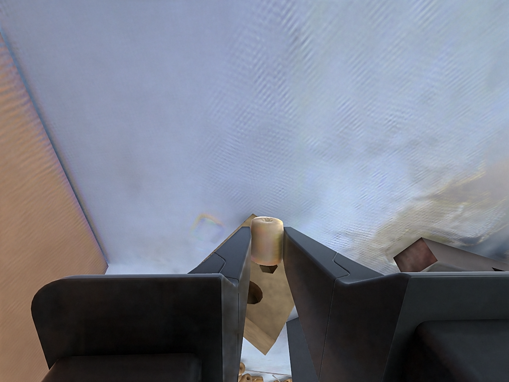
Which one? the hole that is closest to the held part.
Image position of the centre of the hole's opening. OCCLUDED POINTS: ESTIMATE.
[248, 291]
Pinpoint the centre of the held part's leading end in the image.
[265, 258]
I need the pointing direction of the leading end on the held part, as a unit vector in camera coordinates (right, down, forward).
[-0.03, 0.97, 0.26]
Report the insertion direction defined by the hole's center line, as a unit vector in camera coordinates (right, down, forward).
[-0.19, 0.75, 0.64]
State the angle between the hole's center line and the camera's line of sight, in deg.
28°
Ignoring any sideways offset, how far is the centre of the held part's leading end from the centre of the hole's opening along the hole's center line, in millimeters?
33 mm
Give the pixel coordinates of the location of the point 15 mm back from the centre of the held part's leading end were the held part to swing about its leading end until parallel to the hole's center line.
[273, 239]
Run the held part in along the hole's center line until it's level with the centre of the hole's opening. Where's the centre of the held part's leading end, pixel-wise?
[252, 291]
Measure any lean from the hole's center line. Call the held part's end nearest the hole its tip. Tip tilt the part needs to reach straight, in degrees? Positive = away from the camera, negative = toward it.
+22°
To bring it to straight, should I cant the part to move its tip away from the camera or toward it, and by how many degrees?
Tip away from the camera, 22°
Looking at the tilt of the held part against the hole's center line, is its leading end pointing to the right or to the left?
right
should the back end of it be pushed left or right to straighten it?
right
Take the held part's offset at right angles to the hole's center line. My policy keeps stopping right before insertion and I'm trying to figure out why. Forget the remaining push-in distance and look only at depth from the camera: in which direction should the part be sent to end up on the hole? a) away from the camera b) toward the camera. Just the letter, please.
b
